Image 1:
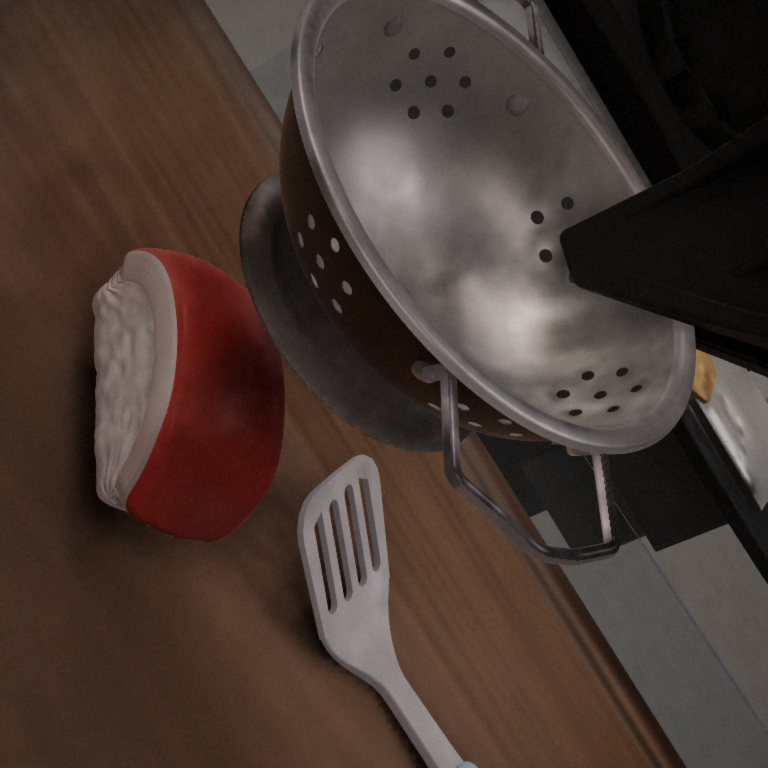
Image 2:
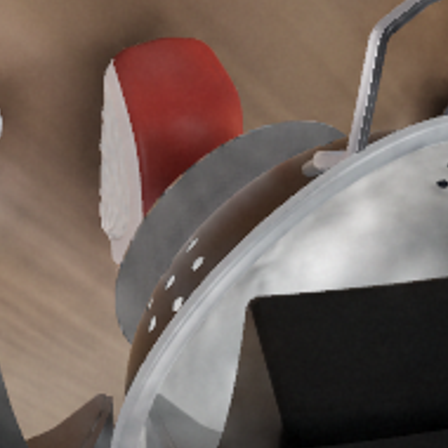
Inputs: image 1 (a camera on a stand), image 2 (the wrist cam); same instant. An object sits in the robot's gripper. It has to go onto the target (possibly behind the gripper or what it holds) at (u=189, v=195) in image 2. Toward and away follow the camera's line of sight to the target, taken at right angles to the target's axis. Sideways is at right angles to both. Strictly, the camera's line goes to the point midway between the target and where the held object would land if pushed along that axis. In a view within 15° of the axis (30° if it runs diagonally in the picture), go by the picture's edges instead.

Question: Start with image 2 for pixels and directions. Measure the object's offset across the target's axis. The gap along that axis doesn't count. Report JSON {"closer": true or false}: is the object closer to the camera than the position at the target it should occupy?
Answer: {"closer": true}
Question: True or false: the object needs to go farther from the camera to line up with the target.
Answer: True
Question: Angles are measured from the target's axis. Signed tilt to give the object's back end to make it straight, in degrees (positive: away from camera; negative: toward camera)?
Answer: -7°
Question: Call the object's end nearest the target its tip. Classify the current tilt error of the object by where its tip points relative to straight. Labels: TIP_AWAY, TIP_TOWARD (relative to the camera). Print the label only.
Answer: TIP_TOWARD
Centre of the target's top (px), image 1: (249, 355)
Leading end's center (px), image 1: (365, 309)
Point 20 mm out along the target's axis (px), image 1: (323, 315)
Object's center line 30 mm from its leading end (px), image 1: (478, 225)
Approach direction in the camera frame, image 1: [-0.73, 0.37, 0.57]
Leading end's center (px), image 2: (248, 249)
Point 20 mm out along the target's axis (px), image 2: (233, 236)
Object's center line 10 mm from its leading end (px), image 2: (276, 277)
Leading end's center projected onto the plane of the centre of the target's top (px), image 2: (183, 188)
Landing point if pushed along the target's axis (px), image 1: (256, 367)
